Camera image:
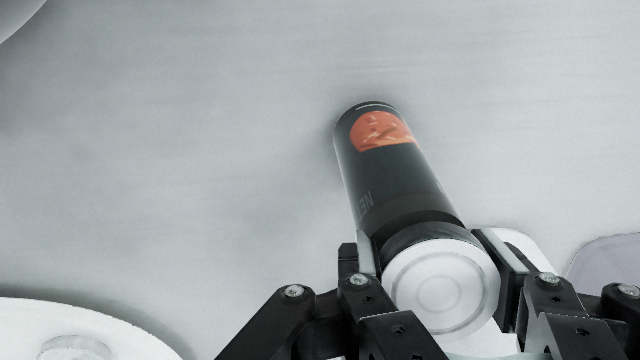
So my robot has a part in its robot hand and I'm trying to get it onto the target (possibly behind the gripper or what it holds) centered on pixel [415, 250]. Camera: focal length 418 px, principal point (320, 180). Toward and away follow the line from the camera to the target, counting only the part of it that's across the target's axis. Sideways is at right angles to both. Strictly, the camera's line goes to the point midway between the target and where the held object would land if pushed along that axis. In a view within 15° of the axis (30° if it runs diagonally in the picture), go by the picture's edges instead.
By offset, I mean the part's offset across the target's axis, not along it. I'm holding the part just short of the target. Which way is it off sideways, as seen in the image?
Right.
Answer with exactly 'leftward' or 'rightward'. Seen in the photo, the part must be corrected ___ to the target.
leftward
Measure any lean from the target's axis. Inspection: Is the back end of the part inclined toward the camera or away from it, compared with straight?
The back end is inclined 18.1° toward the camera.
